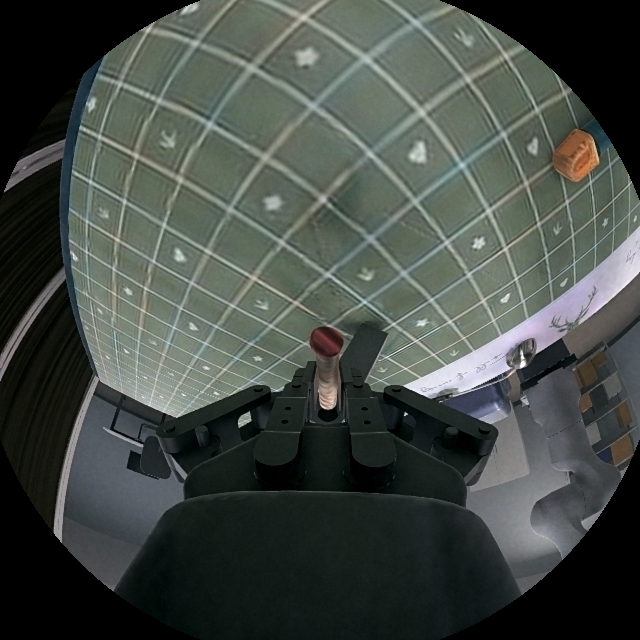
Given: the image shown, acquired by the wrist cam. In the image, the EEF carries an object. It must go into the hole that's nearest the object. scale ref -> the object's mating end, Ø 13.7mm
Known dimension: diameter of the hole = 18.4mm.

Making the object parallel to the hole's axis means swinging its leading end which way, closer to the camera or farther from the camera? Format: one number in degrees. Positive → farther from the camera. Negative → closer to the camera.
2.6
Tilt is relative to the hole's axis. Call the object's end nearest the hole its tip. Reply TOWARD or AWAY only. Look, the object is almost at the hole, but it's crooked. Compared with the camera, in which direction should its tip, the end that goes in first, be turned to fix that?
AWAY
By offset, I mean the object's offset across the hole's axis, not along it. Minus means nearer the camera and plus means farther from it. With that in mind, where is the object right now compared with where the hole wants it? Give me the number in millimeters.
+5.4 mm
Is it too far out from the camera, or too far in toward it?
Too far out from the camera, 5.4 mm.
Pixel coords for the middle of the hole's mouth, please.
(327, 411)
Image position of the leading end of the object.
(328, 402)
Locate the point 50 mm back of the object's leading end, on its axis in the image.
(327, 370)
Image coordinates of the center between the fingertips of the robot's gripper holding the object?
(327, 378)
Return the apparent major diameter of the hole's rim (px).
22 px
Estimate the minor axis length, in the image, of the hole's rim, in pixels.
20 px
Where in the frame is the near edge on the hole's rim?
(327, 422)
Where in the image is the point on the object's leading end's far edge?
(328, 394)
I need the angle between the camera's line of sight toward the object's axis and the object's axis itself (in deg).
24.3 degrees
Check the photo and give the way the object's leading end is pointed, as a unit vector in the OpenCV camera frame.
[0.03, 0.70, 0.71]
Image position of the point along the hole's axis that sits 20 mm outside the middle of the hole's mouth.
(328, 403)
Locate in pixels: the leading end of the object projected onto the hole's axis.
(328, 408)
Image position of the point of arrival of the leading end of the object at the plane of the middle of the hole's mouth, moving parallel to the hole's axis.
(327, 405)
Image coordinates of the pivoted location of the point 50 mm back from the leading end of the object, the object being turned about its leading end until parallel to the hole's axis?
(329, 373)
